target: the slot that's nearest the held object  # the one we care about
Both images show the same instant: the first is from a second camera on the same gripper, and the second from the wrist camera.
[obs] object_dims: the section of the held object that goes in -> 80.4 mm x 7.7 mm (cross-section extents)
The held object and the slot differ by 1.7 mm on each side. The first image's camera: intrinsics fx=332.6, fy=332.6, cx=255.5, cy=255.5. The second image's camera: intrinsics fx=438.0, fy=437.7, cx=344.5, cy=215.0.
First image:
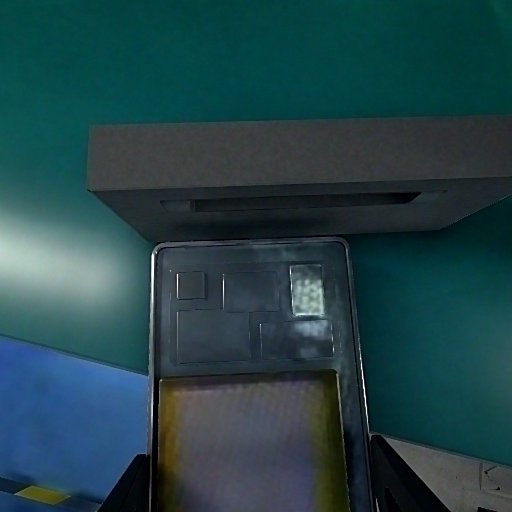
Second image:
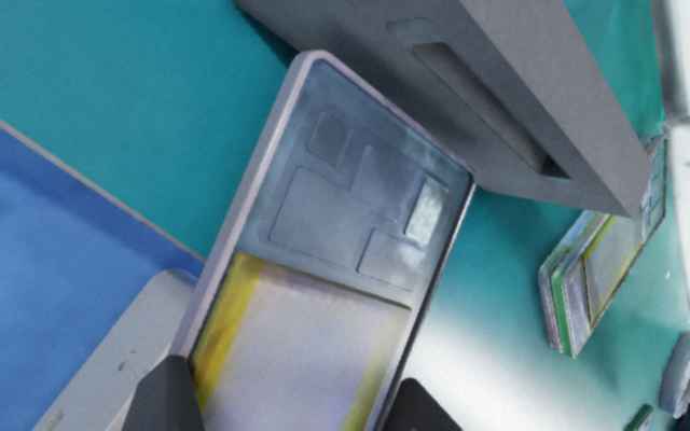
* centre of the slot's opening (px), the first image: [303, 202]
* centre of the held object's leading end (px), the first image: [251, 240]
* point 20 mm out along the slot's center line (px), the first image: [308, 255]
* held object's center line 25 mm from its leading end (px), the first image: [253, 301]
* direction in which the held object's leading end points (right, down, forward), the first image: [-0.04, -0.98, 0.21]
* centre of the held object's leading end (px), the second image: [406, 119]
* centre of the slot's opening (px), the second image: [504, 124]
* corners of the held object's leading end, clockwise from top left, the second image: [303, 46], [322, 43], [480, 171], [461, 169]
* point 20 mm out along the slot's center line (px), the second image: [480, 187]
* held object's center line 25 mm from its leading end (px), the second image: [375, 197]
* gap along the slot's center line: 8.9 mm
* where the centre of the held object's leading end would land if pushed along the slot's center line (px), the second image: [417, 92]
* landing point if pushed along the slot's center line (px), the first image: [250, 220]

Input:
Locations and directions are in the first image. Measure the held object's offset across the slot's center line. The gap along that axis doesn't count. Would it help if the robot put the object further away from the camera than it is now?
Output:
No

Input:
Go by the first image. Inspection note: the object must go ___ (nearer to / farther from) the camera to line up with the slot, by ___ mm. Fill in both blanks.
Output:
Nearer to, 17.1 mm

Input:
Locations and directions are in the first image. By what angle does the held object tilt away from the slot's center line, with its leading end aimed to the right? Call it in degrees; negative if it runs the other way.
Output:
1

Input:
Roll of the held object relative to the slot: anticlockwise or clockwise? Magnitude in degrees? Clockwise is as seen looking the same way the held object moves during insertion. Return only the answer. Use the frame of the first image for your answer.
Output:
1° anticlockwise

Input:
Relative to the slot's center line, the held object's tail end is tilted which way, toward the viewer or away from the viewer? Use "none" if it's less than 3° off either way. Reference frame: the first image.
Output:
none

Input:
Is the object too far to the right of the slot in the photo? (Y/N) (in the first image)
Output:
N

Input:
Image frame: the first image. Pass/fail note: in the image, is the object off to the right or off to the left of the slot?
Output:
Off to the left
